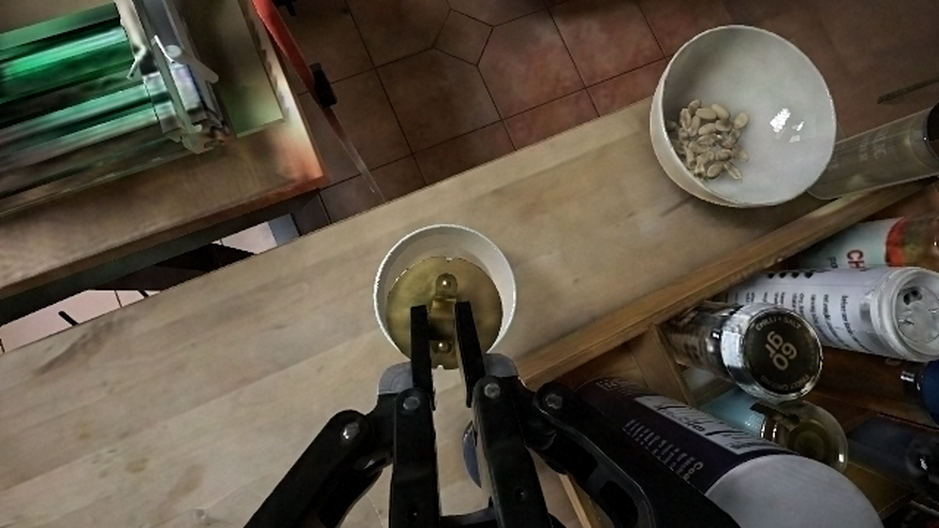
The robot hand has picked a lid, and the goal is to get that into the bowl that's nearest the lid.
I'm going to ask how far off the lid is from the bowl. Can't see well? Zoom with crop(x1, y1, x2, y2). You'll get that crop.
crop(280, 190, 560, 470)
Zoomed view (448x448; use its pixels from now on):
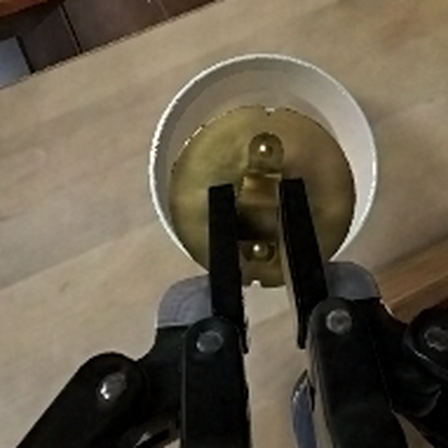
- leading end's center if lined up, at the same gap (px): (266, 164)
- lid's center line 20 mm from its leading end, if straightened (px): (262, 201)
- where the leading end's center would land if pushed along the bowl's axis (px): (262, 193)
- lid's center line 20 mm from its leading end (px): (259, 215)
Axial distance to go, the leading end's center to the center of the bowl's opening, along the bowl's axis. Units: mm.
Hard to tell when looking along the axis: about 27 to 49 mm. A look from the side would help.
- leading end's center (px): (262, 197)
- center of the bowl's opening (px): (265, 166)
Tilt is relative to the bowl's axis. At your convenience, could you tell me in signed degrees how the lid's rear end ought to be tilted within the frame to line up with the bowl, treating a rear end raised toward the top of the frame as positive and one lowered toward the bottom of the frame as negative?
+12.1°
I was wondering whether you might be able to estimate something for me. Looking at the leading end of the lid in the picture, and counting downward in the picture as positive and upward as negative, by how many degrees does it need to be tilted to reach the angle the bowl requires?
+12.1°
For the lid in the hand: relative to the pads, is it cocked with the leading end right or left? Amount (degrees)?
6.4° right
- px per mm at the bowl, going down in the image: 2.6
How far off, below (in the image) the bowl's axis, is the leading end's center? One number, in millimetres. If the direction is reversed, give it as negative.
10.5
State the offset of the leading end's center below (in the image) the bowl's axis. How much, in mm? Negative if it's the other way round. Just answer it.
10.5
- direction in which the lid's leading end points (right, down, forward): [-0.04, -0.11, 0.99]
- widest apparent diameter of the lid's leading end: 187 px
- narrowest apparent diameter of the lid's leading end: 180 px
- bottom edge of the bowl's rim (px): (264, 279)
